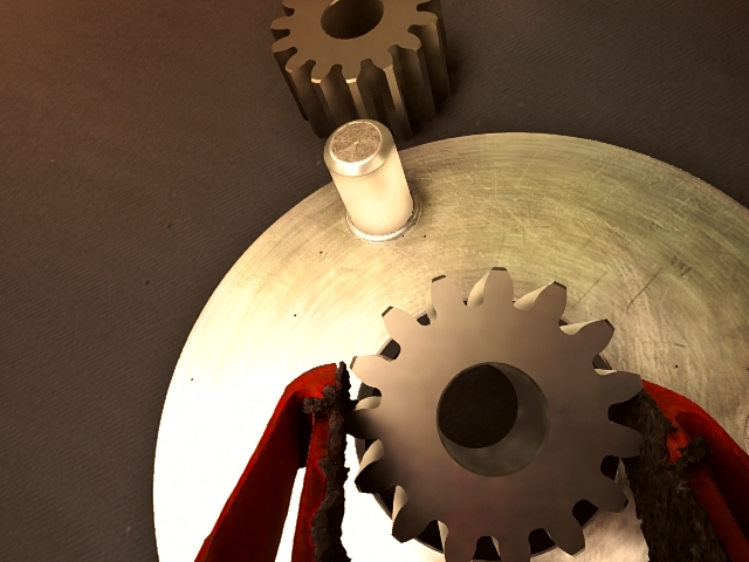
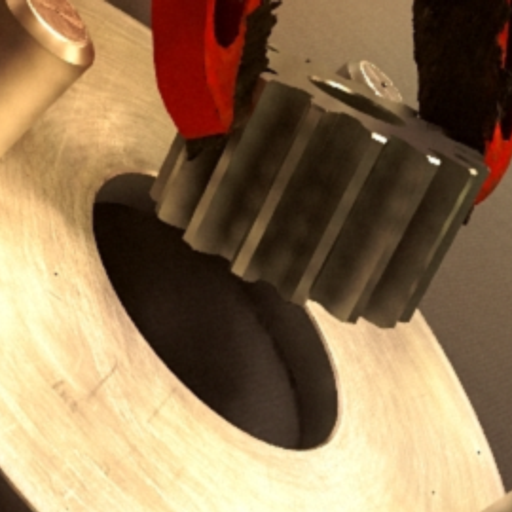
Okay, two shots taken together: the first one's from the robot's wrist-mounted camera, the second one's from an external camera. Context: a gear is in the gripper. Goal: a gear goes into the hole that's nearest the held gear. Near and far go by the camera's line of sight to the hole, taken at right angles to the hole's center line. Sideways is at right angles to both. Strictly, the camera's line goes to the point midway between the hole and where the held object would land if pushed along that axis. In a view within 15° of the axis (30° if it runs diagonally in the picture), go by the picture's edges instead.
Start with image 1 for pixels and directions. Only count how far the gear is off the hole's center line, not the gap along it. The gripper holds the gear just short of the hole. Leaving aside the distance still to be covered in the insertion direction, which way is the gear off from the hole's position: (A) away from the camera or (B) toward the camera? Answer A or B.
B

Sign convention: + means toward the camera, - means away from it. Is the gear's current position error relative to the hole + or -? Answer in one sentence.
The error is +.

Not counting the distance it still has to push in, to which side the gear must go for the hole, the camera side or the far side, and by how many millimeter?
To the far side, 0.8 mm.

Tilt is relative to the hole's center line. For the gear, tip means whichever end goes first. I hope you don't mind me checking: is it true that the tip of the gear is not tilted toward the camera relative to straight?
Yes

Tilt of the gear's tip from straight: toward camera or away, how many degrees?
Away, 23°

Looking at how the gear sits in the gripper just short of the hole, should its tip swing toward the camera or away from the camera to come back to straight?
Its tip should swing 23° toward the camera.

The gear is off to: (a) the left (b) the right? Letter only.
a

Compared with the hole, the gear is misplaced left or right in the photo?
Left

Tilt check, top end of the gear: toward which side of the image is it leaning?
Right

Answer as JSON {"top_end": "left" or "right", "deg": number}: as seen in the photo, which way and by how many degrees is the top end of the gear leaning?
{"top_end": "right", "deg": 5}

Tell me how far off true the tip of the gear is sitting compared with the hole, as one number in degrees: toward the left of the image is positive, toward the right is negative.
5°
